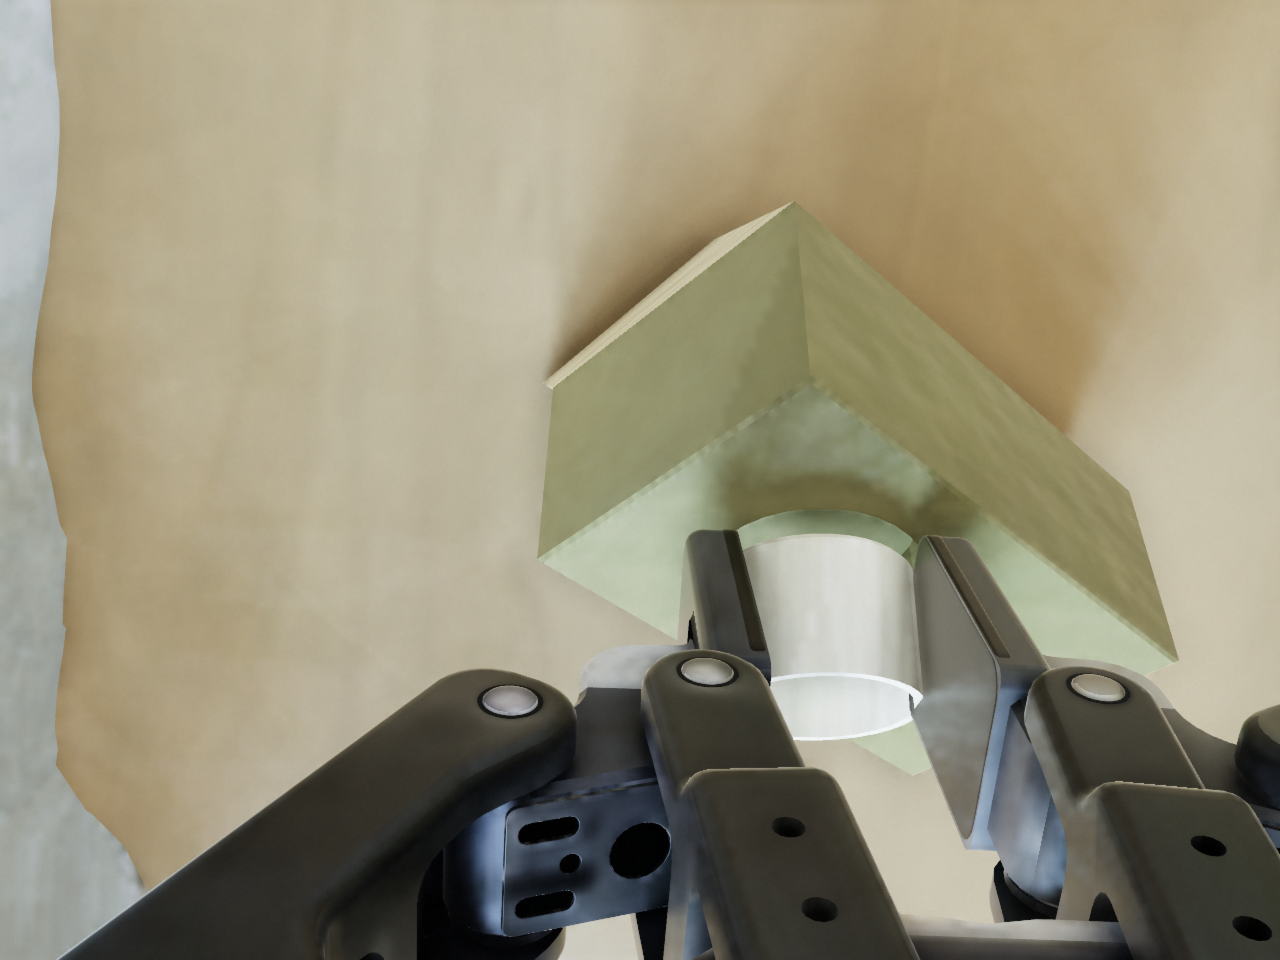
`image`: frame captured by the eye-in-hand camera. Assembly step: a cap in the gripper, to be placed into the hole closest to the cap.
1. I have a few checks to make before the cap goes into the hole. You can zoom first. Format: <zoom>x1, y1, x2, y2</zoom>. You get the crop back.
<zoom>490, 280, 1030, 820</zoom>
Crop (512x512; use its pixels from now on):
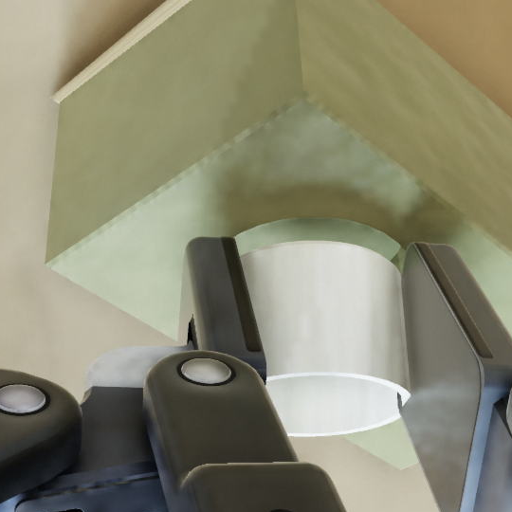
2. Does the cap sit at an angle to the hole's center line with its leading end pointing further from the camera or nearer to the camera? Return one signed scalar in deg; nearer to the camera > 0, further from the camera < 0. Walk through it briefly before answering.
If it were straight, the cap would be seen about 53° from end-on
It's seen about 66° from end-on
Its rear end leans 66 - 53 = 13° further from the camera, so its leading end points nearer to the camera
So: 13
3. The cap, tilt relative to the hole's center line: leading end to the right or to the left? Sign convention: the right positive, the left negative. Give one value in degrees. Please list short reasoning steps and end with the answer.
Leading end at (305, 278)
10 mm back along its center line: (309, 345)
If it were straight, that would be at (310, 337)
The difference has a component of 1.7 px to the left
At about 7.48 px/mm, that's 1.7 / 7.48 = 0.2 mm
Its rear end leans asin(0.2 / 10) = 1° that way, so its leading end points to the right
So: 1
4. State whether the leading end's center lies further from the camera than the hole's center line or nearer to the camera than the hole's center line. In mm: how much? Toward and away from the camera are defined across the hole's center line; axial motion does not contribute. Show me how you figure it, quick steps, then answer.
Leading end at (305, 278), hole at (306, 285)
Gap along the axis ≈ 6.5 mm
Pushed straight in, it lands at (302, 241)
Its miss has a component of 44.1 px nearer to the camera
Scale that way ≈ 4.23 px/mm
Offset = 44.1 / 4.23 = 10.4 mm
So: Nearer, 10.4 mm
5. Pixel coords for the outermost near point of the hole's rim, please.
(300, 216)
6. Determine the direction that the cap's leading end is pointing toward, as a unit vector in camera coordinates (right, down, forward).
[0.01, -0.88, 0.48]
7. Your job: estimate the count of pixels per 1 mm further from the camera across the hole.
4.1
